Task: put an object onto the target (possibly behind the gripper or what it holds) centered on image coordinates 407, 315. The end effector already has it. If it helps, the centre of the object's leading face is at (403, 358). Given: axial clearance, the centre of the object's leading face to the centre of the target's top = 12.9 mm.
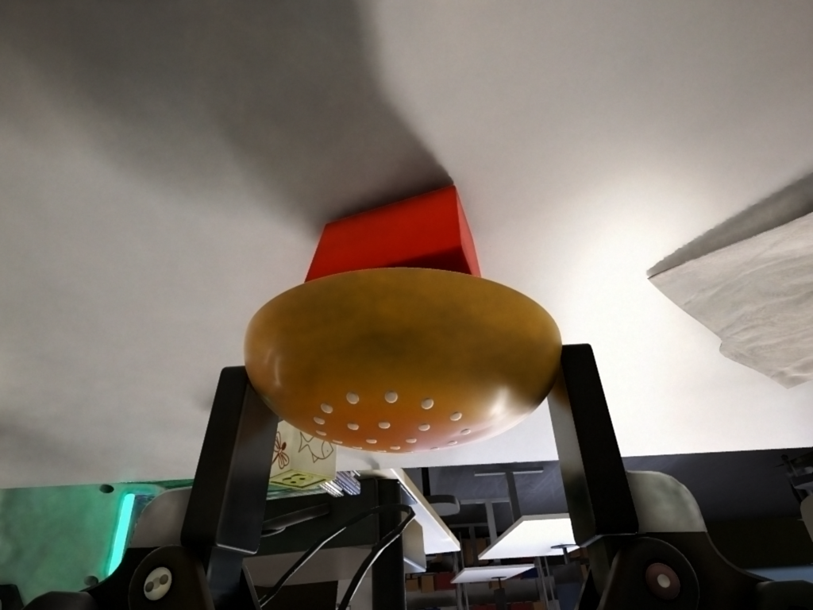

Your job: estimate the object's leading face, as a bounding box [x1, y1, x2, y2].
[245, 266, 560, 410]
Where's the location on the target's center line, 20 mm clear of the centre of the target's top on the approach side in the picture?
(411, 386)
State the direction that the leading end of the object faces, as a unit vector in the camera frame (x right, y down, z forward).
[0.00, -0.84, 0.54]
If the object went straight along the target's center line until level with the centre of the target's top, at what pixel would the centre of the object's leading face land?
(400, 315)
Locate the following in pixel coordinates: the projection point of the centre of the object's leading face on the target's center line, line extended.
(409, 359)
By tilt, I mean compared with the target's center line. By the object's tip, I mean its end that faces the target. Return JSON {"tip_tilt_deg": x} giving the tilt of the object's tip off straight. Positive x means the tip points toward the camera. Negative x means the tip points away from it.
{"tip_tilt_deg": 3}
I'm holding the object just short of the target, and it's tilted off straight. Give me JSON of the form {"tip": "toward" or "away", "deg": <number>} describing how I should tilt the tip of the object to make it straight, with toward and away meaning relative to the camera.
{"tip": "away", "deg": 3}
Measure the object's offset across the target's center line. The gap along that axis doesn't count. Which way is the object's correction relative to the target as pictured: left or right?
Right
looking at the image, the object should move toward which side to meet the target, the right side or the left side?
the right side
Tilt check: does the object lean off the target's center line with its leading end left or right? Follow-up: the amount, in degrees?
right, 3°
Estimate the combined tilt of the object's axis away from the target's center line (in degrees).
4°
